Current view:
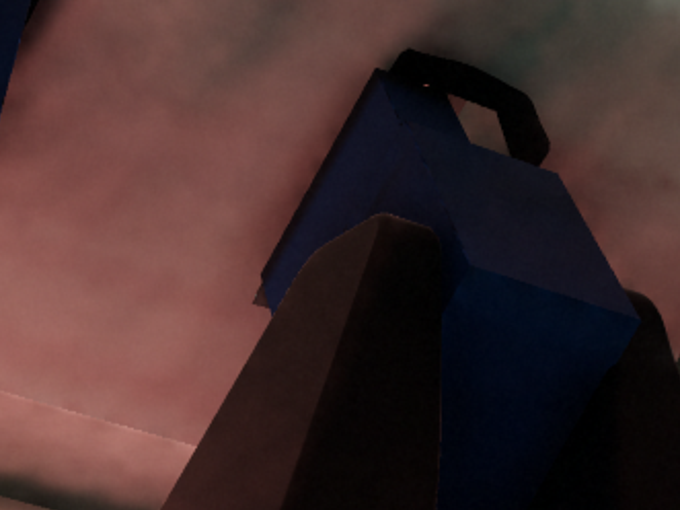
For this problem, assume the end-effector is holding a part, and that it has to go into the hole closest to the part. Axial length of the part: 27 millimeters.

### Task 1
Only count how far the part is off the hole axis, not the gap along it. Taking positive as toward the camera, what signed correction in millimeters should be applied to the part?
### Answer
-3.0 mm
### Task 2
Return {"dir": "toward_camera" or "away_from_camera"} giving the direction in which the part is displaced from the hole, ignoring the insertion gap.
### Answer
{"dir": "toward_camera"}
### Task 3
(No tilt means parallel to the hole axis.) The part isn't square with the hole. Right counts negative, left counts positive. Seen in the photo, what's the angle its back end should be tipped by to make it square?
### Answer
5°
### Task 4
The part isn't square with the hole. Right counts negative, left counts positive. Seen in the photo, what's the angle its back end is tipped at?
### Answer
-5°
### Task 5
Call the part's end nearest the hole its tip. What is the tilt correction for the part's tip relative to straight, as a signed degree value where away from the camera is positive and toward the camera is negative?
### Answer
-2°
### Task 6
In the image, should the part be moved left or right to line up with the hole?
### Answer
Right
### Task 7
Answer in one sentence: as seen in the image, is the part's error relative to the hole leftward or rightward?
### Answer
Its error is leftward.
